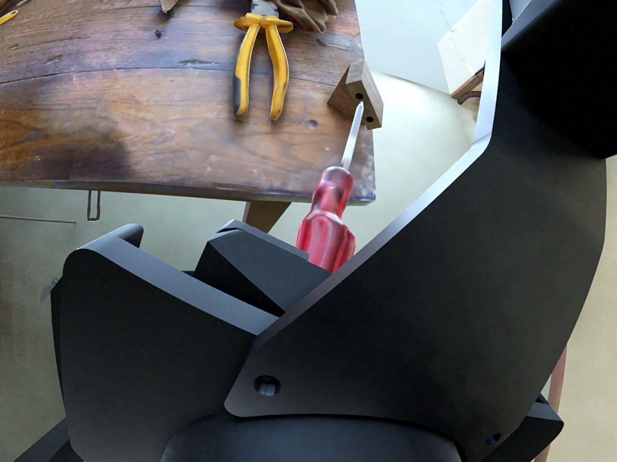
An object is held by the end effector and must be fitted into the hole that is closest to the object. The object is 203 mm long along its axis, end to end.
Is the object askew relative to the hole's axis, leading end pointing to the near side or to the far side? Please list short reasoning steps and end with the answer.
If it were straight, the object would be seen about 35° from end-on
It's seen about 28° from end-on
Its tail end leans 35 - 28 = 7° to the near side, so its leading end points to the far side
So: far side

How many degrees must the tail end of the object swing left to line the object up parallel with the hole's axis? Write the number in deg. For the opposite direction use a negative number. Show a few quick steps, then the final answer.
Leading end at (361, 102)
50 mm back along its center line: (352, 134)
If it were straight, that would be at (355, 141)
The difference has a component of 4.3 px left
At about 1.42 px/mm, that's 4.3 / 1.42 = 3.0 mm
Its tail end leans asin(3.0 / 50) = 3° that way, so its leading end points right
So: -3

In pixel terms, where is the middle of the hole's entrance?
(359, 96)

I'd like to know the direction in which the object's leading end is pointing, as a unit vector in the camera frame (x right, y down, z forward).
[0.27, -0.77, 0.59]

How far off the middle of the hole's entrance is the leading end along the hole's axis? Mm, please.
4.7 mm

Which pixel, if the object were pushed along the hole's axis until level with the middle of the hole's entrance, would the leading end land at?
(362, 99)

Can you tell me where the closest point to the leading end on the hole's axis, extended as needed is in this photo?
(358, 99)
